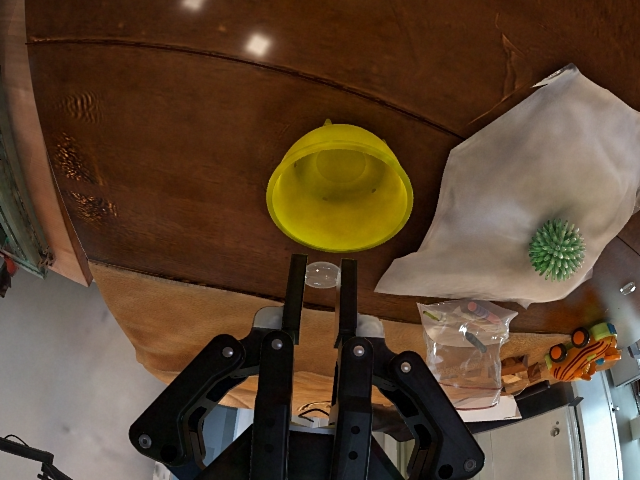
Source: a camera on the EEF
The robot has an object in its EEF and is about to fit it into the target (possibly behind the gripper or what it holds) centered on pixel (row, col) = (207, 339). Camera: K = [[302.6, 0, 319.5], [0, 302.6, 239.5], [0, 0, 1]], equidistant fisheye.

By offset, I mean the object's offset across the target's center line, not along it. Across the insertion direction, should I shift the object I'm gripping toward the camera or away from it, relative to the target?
I should shift it toward the camera.
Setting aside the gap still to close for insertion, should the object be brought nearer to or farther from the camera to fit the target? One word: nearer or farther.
nearer
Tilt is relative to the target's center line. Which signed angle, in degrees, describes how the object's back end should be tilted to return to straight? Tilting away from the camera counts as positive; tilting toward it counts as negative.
-7.7°
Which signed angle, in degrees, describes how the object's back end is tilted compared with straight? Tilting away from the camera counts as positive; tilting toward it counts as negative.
+7.7°
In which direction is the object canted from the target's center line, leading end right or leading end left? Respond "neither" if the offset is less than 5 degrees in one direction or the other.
neither
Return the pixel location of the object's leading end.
[322, 265]
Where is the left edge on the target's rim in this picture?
[272, 205]
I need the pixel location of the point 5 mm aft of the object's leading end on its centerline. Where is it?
[322, 274]
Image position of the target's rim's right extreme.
[406, 210]
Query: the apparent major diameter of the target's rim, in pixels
136 px
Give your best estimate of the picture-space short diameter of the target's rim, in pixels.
100 px
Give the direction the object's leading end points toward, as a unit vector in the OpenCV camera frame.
[0.04, -0.83, 0.56]
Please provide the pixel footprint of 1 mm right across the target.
2.5
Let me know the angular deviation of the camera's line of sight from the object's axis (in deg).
60.9 degrees
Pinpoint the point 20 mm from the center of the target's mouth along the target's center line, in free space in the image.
[339, 245]
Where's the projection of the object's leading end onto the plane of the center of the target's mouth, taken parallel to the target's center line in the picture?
[322, 259]
